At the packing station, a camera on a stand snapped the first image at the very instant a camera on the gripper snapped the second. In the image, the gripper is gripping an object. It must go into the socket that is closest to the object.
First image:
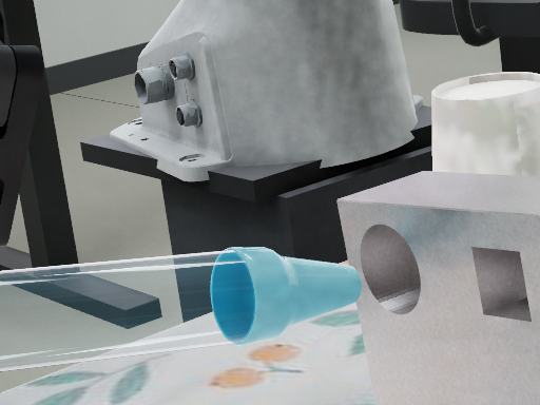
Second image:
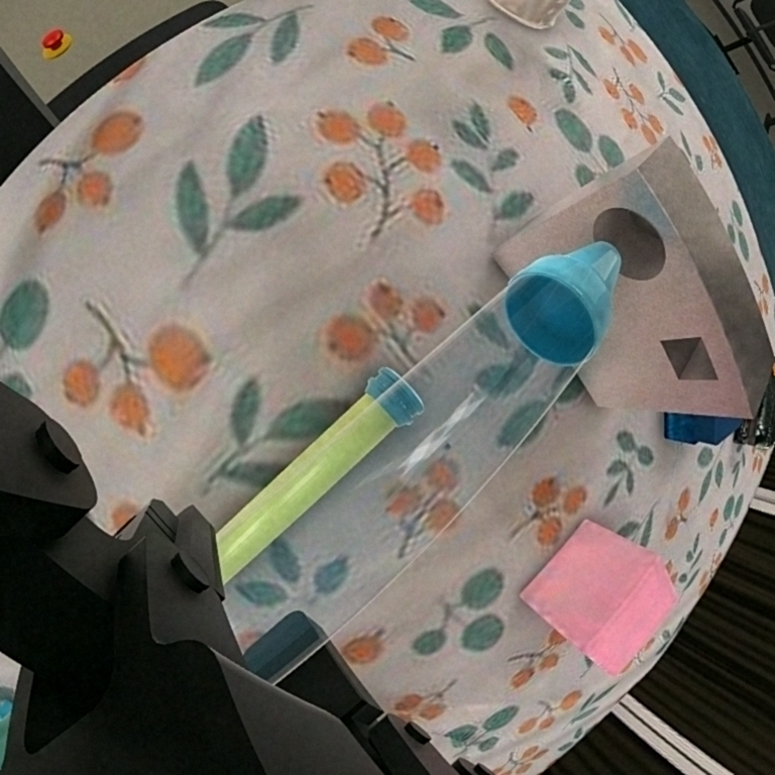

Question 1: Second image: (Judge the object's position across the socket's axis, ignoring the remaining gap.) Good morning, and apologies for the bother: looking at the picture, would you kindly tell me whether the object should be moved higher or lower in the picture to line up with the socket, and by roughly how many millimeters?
Lower, by 4 mm

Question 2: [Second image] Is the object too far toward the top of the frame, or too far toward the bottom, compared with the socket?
Too far toward the top

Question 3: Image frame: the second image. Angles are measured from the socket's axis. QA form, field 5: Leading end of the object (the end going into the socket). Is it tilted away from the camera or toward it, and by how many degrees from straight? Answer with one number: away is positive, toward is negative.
12°

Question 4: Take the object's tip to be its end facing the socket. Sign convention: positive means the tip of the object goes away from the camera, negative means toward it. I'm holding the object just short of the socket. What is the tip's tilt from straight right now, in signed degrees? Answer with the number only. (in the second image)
12
